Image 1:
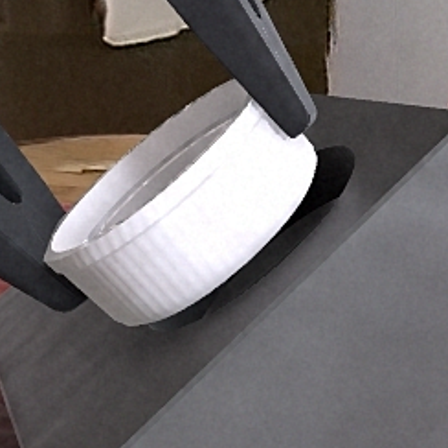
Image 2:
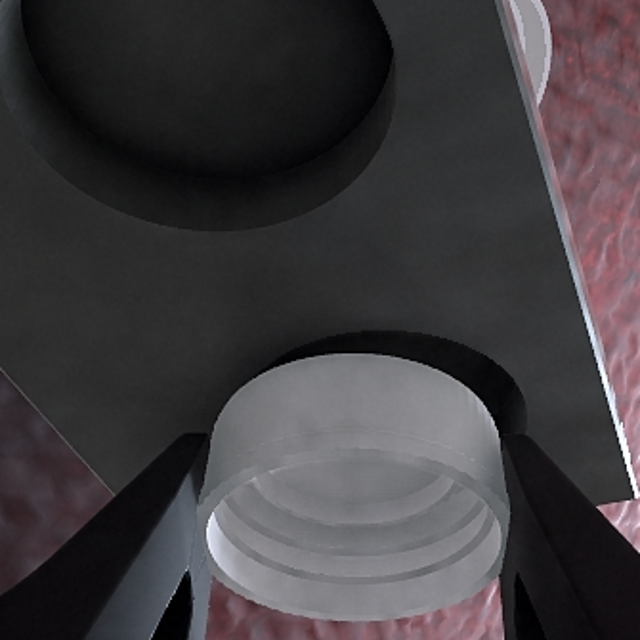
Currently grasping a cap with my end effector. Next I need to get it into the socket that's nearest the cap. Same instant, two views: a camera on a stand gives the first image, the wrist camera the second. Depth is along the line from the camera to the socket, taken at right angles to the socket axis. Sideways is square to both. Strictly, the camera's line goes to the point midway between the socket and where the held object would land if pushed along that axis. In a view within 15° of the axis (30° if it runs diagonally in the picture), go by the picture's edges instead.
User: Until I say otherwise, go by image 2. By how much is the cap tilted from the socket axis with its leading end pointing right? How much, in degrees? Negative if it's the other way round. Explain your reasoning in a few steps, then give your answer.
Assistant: Leading end at (356, 437)
10 mm back along its center line: (354, 513)
If it were straight, that would be at (355, 513)
The difference has a component of 0.8 px left
At about 9.04 px/mm, that's 0.8 / 9.04 = 0.1 mm
Its tail end leans asin(0.1 / 10) = 1° that way, so its leading end points right
So: 1

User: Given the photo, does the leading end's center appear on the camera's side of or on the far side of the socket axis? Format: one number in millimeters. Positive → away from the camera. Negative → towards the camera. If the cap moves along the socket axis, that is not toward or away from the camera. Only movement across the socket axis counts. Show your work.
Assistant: Image 2: leading end at (356, 437), socket at (382, 427)
Image 1: leading end at (223, 238), socket at (250, 233)
Let g be the gap along the axis, d the offset away from image 2's camera, and s the offset to the right in image 2
s ≈ -3.1 mm
In image 2 it looks 1.2 mm out along the axis: 0.81 g + 0.59 d + 0.01 s = 1.2
In image 1 it looks 1.9 mm out along the axis: 0.96 g - 0.28 d - 0.06 s = 1.9
Solving: g = 1.7 mm, d = -0.3 mm
So: -0.3

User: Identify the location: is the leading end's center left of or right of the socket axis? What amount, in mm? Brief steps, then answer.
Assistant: Leading end at (356, 437), socket at (382, 427)
Gap along the axis ≈ 1.7 mm
Pushed straight in, it lands at (356, 425)
Its miss has a component of 26.1 px left
Scale that way ≈ 8.33 px/mm
Offset = 26.1 / 8.33 = 3.1 mm
So: Left, 3.1 mm
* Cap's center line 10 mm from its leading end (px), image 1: (171, 183)
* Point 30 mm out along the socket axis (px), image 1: (88, 58)
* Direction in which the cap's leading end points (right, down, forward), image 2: [0.01, -0.64, 0.77]
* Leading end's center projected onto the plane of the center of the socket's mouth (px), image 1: (231, 247)
